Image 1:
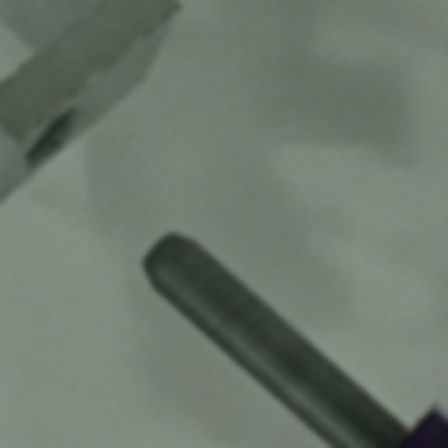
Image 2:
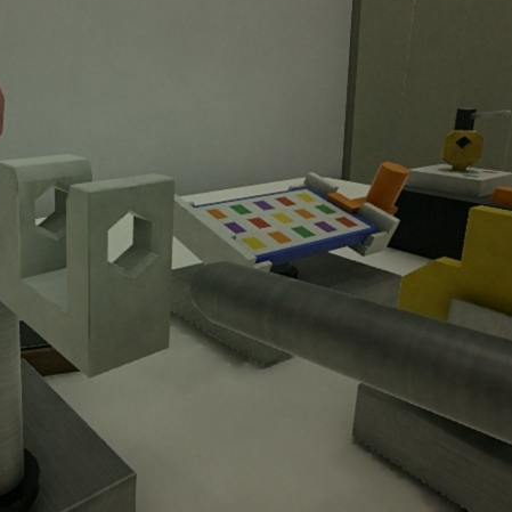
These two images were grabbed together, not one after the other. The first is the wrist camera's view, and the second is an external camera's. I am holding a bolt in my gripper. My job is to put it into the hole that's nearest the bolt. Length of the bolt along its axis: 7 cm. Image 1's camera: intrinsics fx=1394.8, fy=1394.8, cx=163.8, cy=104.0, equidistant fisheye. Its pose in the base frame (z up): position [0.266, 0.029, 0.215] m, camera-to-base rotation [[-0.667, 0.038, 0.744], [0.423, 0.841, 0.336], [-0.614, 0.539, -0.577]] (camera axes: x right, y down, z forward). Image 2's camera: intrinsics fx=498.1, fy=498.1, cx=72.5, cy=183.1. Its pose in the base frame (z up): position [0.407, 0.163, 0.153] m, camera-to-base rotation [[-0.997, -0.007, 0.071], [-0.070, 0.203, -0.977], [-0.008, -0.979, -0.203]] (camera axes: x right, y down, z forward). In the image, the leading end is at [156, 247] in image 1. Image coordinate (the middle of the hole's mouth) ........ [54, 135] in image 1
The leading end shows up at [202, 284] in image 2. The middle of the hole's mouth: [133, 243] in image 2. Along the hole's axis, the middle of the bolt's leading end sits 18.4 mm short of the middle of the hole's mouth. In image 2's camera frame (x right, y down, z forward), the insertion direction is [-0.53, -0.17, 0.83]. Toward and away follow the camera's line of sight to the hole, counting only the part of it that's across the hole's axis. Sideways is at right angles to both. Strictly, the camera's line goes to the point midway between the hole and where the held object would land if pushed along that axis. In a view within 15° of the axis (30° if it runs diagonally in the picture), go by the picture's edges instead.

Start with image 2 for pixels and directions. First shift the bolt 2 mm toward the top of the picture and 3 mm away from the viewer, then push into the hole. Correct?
Not yet. Tilt the bolt's back end 4.4 degrees toward the bottom of the picture and 3.0 degrees toward the viewer, pivoting on its leading end. Then make that move, and slide it straight in.
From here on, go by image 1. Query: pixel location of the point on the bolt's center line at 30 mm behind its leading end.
[338, 410]
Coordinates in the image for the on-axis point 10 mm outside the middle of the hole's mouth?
[113, 189]
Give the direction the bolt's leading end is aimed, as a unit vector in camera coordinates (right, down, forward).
[-0.73, -0.63, 0.26]
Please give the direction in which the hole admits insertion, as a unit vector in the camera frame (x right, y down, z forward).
[-0.74, -0.66, 0.17]
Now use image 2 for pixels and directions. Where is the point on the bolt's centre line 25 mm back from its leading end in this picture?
[423, 360]
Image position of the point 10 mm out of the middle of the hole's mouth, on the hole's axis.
[176, 261]
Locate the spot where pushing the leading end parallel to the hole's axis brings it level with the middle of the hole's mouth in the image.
[117, 246]
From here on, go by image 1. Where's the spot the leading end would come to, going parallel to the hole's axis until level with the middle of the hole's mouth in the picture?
[48, 149]
